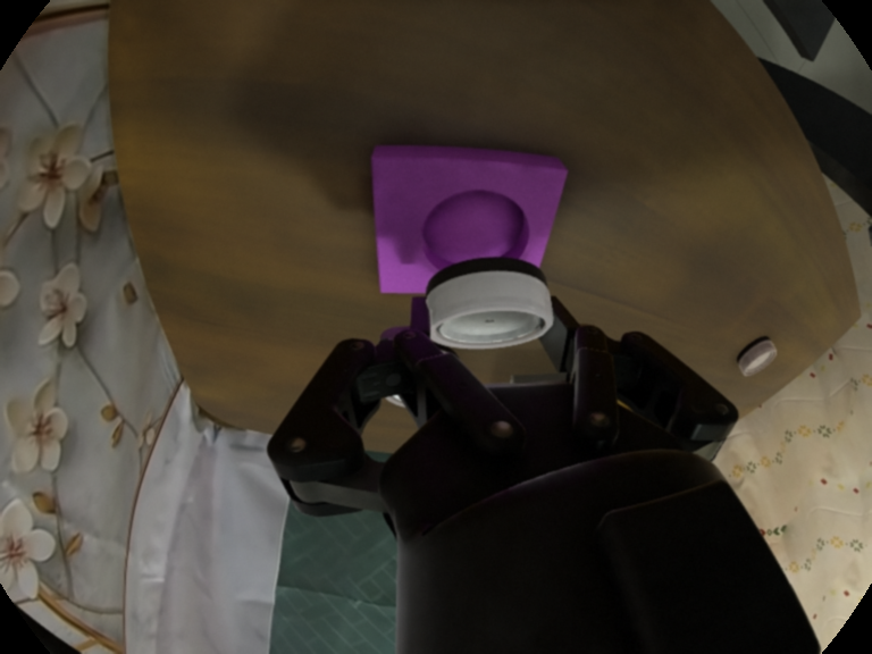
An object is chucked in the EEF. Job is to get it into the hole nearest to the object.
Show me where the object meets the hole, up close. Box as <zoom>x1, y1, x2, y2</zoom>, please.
<zoom>380, 130, 640, 390</zoom>
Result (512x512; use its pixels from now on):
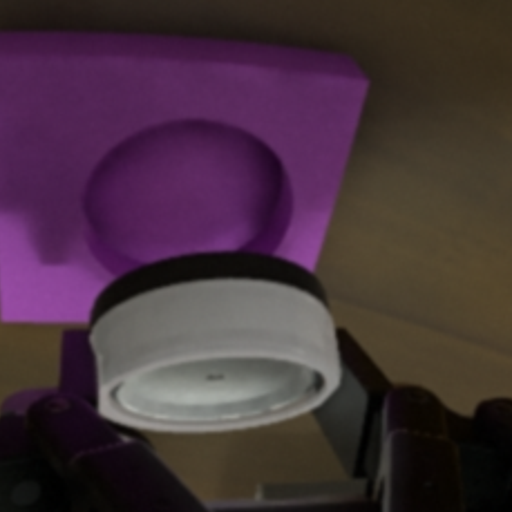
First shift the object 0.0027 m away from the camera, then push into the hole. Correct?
Not yet. That move goes the wrong way. Swing the object's tail end 5° right and 21° toward the camera, pivoting on its leading end. Shift the object 0.0027 m toward the camera. Then push it straight in.
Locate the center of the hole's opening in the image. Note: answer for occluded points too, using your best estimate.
[187, 214]
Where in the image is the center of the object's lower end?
[208, 309]
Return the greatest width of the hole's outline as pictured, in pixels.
215 px
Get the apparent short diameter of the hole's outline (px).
174 px
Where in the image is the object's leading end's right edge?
[325, 297]
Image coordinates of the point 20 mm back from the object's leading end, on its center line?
[215, 386]
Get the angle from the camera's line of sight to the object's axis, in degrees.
65°
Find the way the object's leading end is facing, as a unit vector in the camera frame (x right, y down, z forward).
[-0.03, -0.94, 0.33]
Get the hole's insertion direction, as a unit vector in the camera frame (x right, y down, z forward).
[-0.03, -0.76, 0.65]
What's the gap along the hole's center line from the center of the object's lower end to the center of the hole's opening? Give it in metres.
0.0369 m
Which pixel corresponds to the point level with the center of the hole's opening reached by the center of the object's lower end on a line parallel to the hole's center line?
[191, 221]
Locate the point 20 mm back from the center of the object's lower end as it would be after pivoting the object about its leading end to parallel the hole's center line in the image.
[219, 370]
